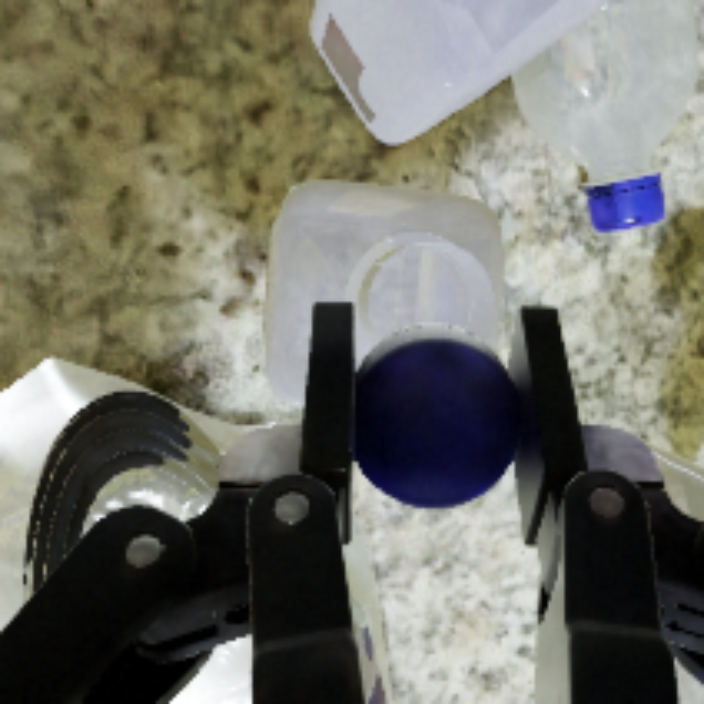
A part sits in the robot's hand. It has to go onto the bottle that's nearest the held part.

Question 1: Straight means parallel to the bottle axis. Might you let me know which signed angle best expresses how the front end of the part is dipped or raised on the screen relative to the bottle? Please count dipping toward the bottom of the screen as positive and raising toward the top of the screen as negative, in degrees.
-5°
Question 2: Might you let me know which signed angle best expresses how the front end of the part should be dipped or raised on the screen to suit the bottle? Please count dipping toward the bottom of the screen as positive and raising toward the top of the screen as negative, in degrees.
+5°
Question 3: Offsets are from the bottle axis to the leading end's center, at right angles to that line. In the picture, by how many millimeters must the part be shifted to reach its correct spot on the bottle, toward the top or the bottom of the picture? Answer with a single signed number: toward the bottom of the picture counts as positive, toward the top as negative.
-17.7 mm
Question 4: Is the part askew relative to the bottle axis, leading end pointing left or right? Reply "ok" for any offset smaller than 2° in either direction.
Right
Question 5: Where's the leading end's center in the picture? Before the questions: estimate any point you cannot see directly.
(430, 402)
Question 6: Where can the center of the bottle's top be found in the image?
(432, 306)
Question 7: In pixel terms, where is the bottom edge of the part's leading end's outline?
(430, 479)
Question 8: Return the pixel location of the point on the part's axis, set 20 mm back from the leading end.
(436, 434)
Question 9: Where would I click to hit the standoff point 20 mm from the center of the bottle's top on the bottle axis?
(458, 312)
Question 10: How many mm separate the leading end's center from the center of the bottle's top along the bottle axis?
Hard to tell from nearly end-on: about 5 to 22 mm. A look from the side would help.
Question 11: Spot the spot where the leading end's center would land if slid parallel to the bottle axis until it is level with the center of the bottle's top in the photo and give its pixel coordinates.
(420, 394)
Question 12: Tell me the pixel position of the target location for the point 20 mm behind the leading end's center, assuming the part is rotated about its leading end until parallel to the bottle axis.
(457, 422)
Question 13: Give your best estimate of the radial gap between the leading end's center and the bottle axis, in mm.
17.9 mm
